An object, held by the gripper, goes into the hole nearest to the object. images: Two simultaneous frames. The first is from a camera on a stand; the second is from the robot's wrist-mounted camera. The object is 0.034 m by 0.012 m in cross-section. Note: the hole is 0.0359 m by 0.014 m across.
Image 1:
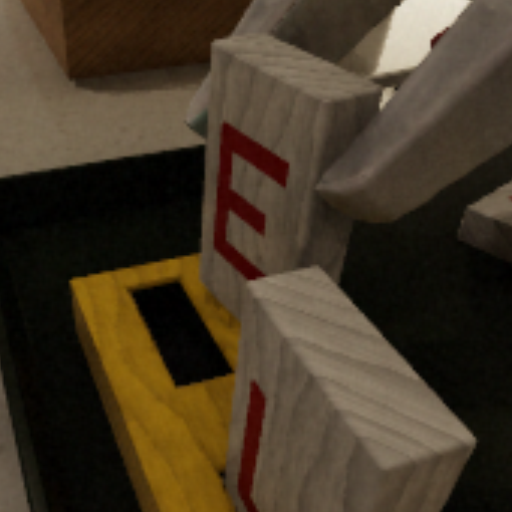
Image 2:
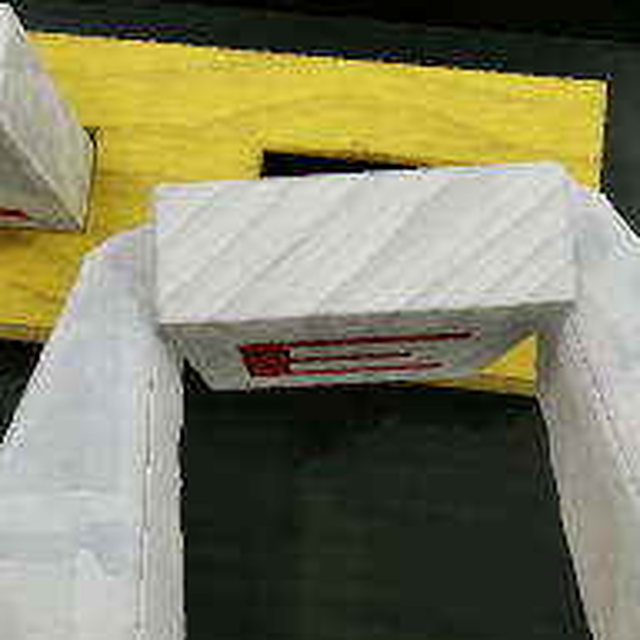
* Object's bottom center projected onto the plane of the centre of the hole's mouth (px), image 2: [340, 339]
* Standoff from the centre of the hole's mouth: 3.1 mm
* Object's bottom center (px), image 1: [257, 312]
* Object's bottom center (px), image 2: [341, 336]
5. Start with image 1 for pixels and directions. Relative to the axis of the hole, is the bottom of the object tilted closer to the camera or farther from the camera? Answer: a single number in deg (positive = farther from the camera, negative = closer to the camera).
-1
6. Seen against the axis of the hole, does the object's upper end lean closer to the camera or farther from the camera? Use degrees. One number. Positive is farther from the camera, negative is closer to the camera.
1
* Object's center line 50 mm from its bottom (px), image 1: [286, 95]
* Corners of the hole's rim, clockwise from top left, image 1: [126, 286], [180, 275], [238, 371], [175, 387]
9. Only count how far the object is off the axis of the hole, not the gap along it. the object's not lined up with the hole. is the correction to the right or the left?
to the left
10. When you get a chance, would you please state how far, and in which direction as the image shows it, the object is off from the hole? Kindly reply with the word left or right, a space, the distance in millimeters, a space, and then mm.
right 17.9 mm
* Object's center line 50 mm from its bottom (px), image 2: [358, 257]
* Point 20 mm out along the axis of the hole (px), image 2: [403, 167]
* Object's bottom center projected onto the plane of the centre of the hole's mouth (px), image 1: [256, 322]
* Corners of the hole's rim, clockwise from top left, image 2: [260, 144], [538, 170], [529, 279], [247, 250]
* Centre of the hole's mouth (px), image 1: [178, 325]
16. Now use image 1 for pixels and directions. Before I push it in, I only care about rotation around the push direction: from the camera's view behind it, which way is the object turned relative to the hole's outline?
Counterclockwise
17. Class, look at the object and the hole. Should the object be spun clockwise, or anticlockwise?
clockwise
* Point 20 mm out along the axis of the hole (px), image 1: [179, 255]
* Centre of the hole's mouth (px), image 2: [393, 210]
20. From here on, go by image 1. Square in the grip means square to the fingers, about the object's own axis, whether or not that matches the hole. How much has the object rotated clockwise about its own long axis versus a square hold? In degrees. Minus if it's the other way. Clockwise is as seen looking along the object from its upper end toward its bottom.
0
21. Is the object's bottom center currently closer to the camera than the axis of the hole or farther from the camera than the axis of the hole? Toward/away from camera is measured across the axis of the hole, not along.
Farther
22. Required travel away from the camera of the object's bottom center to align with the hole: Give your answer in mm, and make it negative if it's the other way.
-3.1
